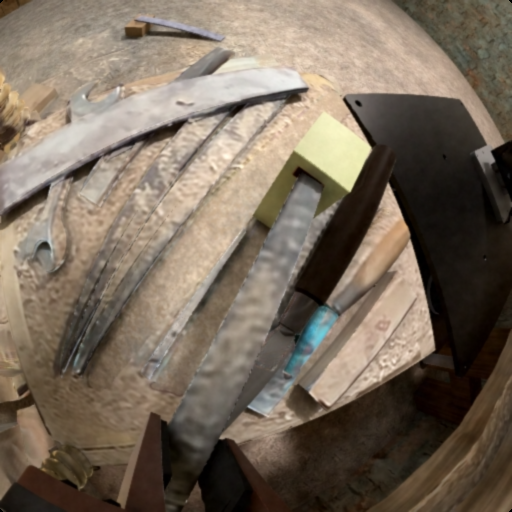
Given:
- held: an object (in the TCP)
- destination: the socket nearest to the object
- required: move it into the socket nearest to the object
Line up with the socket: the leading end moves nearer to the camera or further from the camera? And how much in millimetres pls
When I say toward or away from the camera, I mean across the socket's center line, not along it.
0.3 mm further
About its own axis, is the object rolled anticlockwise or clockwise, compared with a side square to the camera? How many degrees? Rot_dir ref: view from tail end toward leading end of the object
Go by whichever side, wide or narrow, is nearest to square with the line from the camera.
8 degrees clockwise
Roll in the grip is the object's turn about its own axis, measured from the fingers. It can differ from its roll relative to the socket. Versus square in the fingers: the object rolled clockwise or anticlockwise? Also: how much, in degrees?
10 degrees anticlockwise
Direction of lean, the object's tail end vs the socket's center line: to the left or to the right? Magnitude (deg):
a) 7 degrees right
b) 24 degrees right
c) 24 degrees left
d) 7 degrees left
a
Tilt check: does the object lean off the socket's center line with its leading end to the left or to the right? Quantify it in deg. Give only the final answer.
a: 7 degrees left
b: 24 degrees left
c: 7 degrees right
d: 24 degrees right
a
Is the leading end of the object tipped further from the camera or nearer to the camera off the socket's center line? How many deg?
3 degrees further
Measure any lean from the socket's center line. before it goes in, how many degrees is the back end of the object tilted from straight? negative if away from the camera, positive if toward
+3°
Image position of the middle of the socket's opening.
(307, 179)
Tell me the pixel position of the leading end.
(310, 181)
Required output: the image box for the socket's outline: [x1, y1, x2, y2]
[292, 166, 324, 192]
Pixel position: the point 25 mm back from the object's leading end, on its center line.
(293, 220)
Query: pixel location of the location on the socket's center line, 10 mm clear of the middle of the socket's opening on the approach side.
(299, 193)
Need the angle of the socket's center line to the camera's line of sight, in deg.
54
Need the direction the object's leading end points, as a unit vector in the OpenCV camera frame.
[0.41, -0.86, 0.31]
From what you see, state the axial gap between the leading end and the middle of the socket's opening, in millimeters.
0.6
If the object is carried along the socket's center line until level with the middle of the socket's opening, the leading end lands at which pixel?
(310, 181)
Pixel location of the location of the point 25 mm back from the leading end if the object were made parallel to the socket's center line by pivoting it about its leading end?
(286, 218)
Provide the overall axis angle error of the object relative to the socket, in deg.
8
